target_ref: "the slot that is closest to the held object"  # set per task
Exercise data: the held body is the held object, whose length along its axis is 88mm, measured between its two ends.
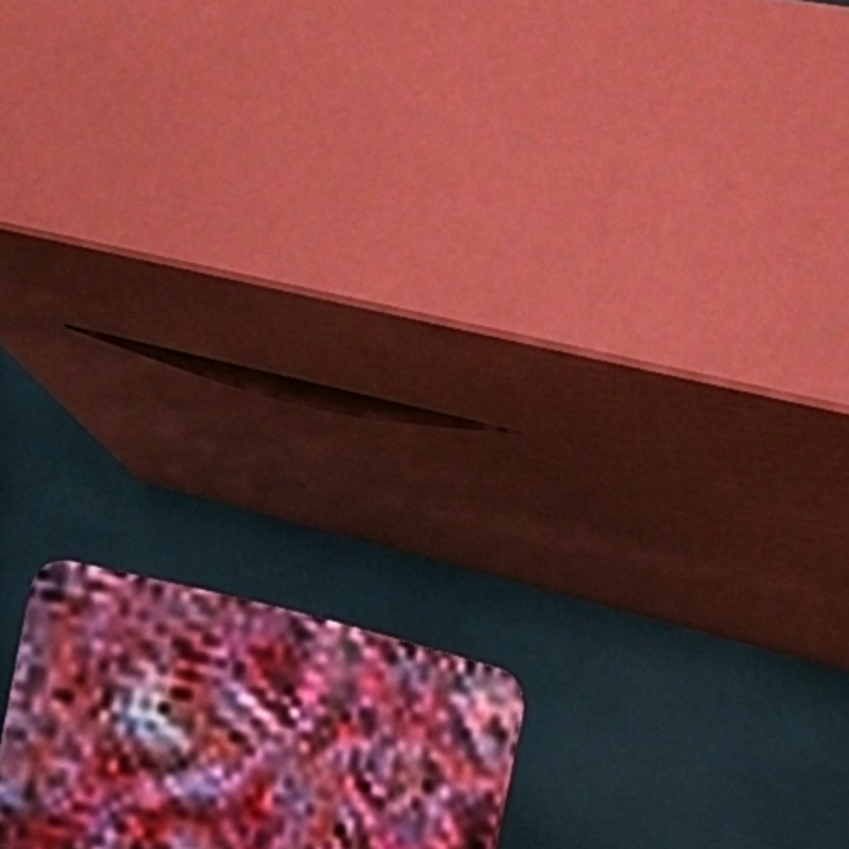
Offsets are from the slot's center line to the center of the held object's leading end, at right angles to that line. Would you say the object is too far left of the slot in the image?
No
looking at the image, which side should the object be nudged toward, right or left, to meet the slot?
left
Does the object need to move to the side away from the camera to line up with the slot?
Yes
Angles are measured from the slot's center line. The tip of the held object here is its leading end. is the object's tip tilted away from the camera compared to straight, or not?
no
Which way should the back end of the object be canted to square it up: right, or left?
It should be canted left.
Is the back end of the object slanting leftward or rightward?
It slants rightward.
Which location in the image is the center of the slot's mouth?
(293, 391)
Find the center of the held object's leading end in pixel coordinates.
(283, 611)
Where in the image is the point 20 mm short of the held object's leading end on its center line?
(245, 805)
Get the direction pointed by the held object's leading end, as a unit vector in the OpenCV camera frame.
[0.19, -0.98, 0.01]
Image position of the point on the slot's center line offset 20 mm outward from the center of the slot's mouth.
(227, 552)
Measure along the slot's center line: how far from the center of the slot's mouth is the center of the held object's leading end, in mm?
27.2 mm
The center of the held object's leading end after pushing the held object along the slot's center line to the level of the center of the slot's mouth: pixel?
(377, 373)
